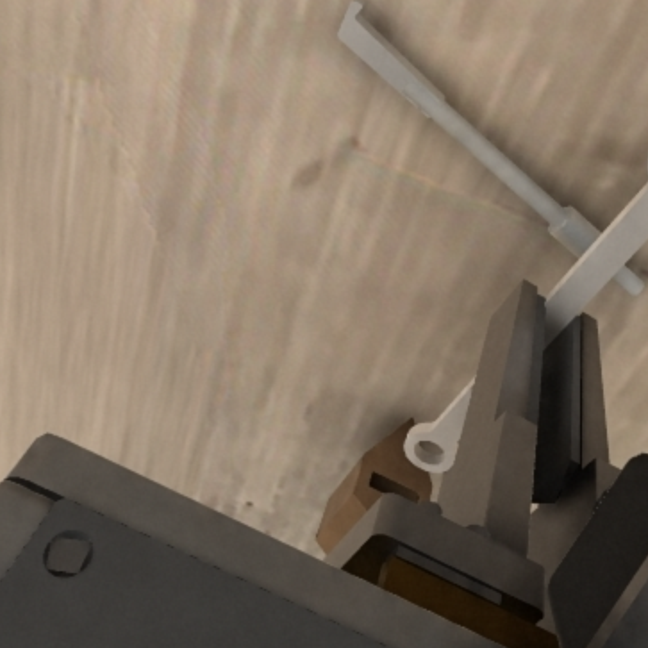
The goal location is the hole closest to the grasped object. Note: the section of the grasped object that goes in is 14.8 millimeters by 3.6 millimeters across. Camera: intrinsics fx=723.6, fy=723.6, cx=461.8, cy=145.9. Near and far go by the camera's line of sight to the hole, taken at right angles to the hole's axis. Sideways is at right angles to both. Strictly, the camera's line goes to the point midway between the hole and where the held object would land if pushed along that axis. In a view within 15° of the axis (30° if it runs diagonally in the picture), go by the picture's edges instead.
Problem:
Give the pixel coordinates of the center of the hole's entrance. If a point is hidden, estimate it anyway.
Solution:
[394, 489]

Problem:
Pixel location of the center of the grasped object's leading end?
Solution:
[418, 461]

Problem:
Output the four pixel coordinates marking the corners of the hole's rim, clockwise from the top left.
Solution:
[372, 470], [419, 493], [416, 509], [368, 485]

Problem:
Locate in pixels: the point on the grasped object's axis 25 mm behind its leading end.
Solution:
[462, 413]

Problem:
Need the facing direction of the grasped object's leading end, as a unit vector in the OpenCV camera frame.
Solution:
[-0.49, 0.72, 0.49]

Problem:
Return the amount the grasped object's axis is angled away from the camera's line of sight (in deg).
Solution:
40

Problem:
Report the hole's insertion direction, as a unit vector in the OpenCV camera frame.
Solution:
[-0.48, 0.73, 0.48]

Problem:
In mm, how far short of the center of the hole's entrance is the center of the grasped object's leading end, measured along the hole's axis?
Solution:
19.6 mm

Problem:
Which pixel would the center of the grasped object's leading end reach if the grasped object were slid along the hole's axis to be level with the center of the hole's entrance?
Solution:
[388, 495]

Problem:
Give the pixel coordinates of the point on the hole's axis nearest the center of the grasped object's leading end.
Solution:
[424, 455]

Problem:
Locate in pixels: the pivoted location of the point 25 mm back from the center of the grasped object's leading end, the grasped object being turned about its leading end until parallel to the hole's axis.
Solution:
[461, 412]

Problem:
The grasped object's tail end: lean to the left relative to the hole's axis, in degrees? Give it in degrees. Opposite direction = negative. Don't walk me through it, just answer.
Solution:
-1

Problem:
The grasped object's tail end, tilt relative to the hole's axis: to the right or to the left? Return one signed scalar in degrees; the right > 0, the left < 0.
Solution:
1

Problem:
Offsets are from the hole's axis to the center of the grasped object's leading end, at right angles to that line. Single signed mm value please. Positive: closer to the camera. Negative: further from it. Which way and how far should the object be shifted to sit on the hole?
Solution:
-2.9

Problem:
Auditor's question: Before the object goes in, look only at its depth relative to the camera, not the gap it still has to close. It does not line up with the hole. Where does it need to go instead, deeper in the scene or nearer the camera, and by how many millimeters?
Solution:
Deeper in the scene, 2.9 mm

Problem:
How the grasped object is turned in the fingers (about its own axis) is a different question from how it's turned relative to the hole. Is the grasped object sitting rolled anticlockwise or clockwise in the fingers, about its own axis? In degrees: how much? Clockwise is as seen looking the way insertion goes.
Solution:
7° clockwise

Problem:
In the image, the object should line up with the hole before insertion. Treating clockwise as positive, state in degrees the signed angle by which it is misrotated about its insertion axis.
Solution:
+7°

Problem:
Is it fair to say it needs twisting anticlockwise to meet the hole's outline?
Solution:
Yes
